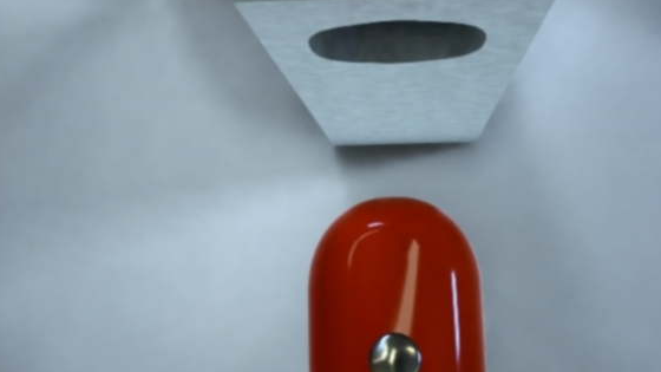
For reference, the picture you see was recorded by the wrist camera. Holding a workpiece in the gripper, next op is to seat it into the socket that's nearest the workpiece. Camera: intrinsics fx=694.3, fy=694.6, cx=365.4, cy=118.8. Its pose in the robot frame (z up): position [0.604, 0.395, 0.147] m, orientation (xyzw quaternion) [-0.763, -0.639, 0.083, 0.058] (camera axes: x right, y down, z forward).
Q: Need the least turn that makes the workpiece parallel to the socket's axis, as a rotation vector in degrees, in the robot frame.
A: [1, 9, -1]

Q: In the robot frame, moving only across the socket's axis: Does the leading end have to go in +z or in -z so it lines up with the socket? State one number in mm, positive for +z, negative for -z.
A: 0.3

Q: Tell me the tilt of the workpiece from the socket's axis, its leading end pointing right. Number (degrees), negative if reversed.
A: -1

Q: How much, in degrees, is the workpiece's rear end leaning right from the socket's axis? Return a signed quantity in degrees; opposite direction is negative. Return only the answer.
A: 1

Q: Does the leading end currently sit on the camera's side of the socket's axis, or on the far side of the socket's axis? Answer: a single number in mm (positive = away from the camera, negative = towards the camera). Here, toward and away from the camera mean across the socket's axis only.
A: 0.3

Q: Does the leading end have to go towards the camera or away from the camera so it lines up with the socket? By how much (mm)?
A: Towards, 0.3 mm

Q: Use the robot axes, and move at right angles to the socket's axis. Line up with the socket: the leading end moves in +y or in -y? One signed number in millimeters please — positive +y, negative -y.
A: 1.1

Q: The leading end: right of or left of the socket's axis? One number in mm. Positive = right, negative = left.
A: -1.1

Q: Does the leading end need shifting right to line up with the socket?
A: Yes

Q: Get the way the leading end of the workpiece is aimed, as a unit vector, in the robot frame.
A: [-0.98, 0.14, -0.16]

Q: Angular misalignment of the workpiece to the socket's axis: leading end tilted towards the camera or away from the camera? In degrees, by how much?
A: Away, 9°

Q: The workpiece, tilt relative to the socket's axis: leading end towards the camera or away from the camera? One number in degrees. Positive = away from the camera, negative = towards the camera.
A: 9

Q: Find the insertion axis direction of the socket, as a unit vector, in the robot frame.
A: [-0.99, 0.15, 0.00]
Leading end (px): x=391, y=199
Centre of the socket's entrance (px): x=397, y=44
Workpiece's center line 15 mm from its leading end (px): x=396, y=343
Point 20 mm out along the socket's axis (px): x=401, y=222
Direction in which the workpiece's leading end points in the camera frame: [-0.02, -0.94, 0.35]
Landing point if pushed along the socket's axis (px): x=387, y=45
